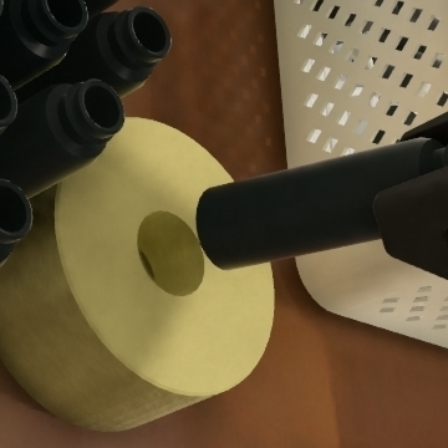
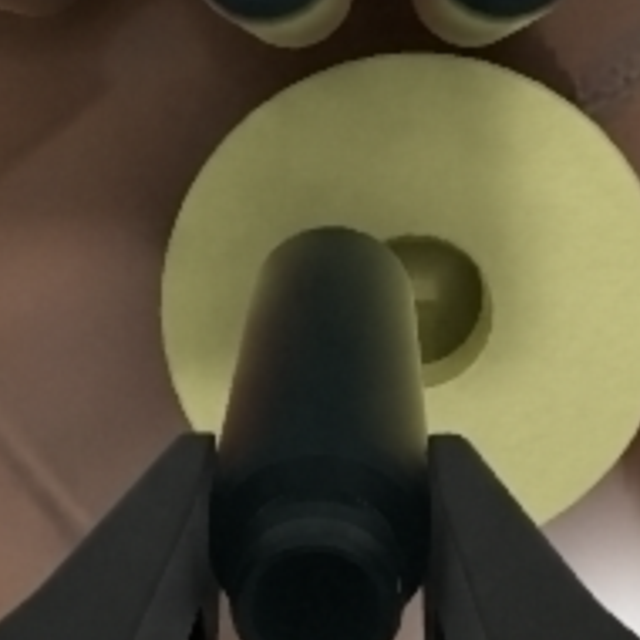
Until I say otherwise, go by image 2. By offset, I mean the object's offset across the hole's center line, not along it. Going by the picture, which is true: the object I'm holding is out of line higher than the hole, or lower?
higher
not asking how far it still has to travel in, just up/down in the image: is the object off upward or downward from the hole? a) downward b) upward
b
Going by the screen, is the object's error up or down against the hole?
The error is up on the screen.
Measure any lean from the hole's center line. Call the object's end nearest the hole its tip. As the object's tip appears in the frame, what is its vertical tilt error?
Tip tilted up
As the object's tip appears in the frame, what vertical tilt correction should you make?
Tip tilted down
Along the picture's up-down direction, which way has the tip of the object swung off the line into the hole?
Upward
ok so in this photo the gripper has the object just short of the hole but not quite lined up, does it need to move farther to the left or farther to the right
farther to the right
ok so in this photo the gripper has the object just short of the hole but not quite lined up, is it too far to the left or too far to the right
too far to the left
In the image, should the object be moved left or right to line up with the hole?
Right
